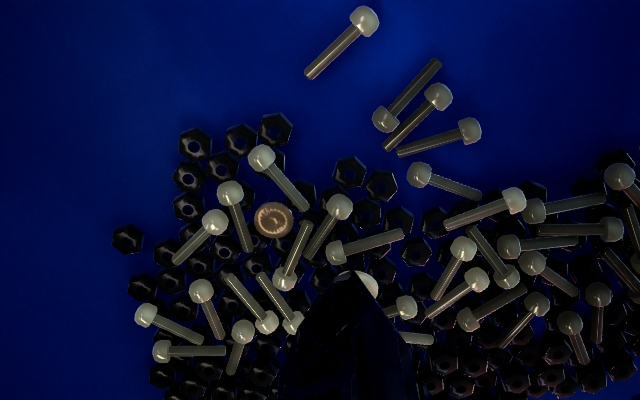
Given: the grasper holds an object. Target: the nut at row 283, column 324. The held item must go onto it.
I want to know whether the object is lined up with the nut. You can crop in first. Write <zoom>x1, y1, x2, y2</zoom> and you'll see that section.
<zoom>280, 230, 450, 400</zoom>
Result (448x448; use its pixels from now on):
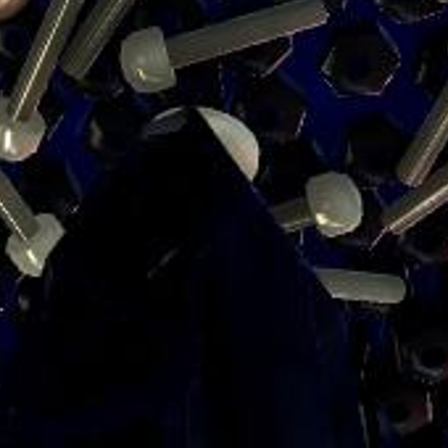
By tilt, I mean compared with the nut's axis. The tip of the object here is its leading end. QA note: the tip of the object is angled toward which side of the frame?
Right
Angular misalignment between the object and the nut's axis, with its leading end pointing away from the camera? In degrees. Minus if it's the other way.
-14
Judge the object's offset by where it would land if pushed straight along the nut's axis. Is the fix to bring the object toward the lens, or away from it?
Away from the lens, 1.4 mm.
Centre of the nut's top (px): (118, 139)
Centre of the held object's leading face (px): (201, 146)
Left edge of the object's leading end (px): (144, 139)
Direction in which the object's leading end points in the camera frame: [0.19, -0.64, 0.74]
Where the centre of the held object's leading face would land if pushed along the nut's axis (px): (199, 125)
